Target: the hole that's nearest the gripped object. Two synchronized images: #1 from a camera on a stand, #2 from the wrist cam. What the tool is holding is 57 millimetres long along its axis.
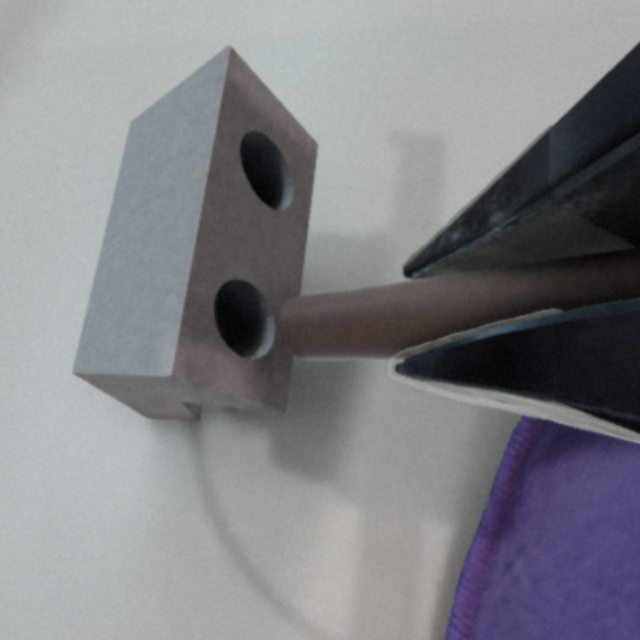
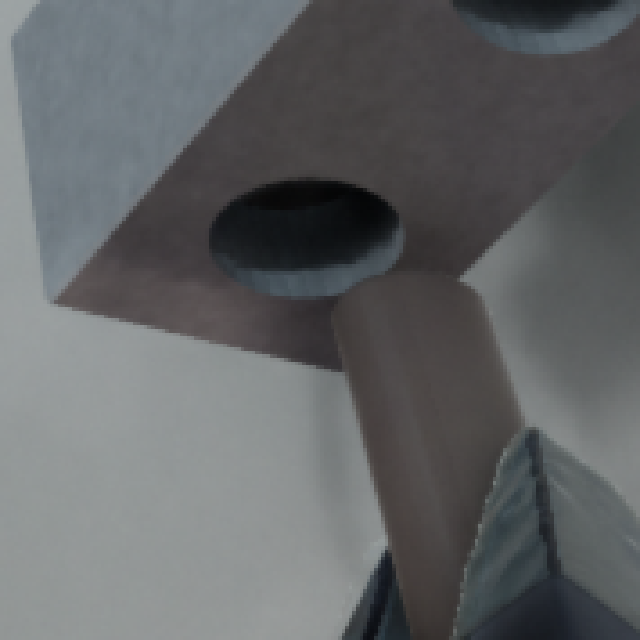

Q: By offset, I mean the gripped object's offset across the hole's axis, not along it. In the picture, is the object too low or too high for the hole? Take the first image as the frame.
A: It's too low in the picture.

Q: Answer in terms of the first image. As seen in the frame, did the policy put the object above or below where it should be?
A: Below

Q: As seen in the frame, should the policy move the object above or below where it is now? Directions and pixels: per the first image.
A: Above

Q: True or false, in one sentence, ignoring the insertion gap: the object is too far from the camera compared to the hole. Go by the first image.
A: True, it is too far from the camera.
